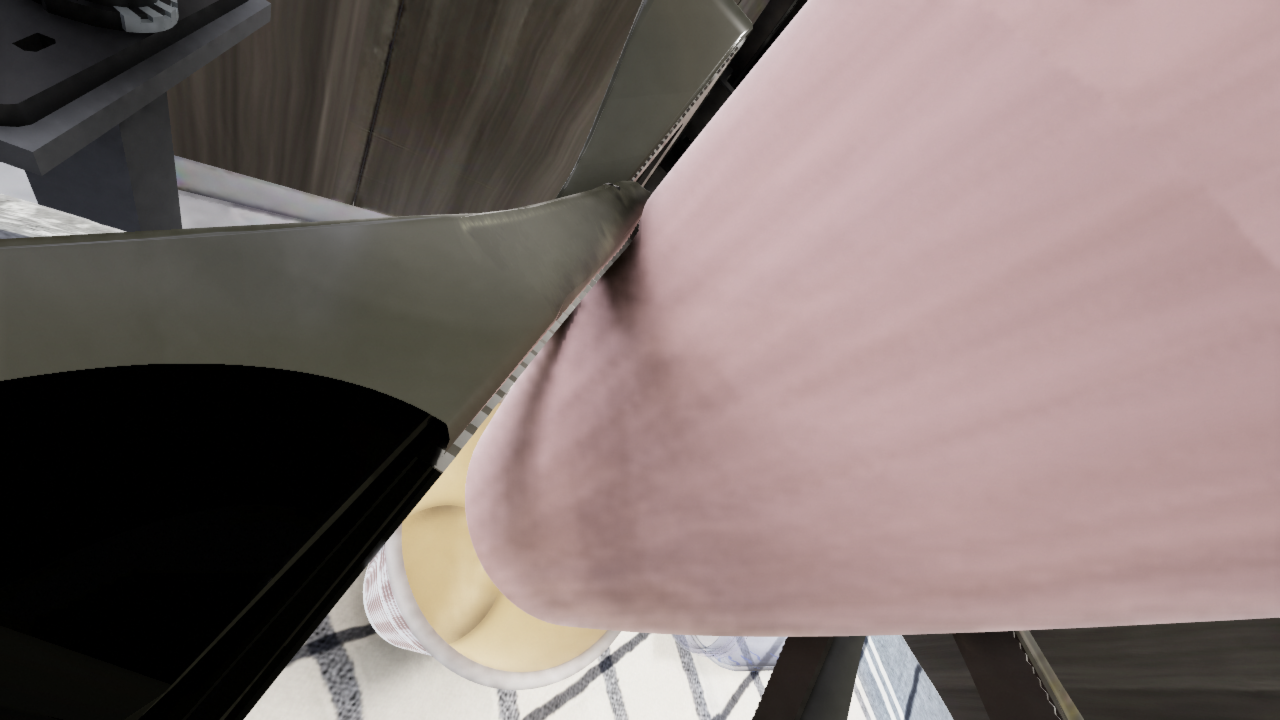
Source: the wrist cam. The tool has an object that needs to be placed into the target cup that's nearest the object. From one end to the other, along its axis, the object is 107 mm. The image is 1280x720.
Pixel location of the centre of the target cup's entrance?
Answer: (545, 511)

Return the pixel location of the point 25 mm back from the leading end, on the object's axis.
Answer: (633, 462)

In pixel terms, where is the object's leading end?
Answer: (575, 494)

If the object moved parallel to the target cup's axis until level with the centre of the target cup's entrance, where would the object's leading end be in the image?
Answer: (560, 503)

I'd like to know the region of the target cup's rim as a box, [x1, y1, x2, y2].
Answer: [401, 397, 643, 673]

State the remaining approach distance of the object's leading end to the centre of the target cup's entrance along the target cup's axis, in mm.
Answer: 8 mm

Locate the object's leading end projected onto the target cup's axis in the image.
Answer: (560, 503)

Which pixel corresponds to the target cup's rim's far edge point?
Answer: (627, 465)

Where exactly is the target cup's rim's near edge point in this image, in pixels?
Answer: (409, 589)

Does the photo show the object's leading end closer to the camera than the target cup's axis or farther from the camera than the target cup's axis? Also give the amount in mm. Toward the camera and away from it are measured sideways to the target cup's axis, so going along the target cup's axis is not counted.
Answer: 5 mm farther

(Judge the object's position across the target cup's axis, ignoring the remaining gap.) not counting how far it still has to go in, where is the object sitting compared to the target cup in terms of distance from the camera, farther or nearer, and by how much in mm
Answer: farther, 5 mm

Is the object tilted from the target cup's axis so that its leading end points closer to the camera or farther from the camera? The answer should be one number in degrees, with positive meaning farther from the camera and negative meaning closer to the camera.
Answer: 0
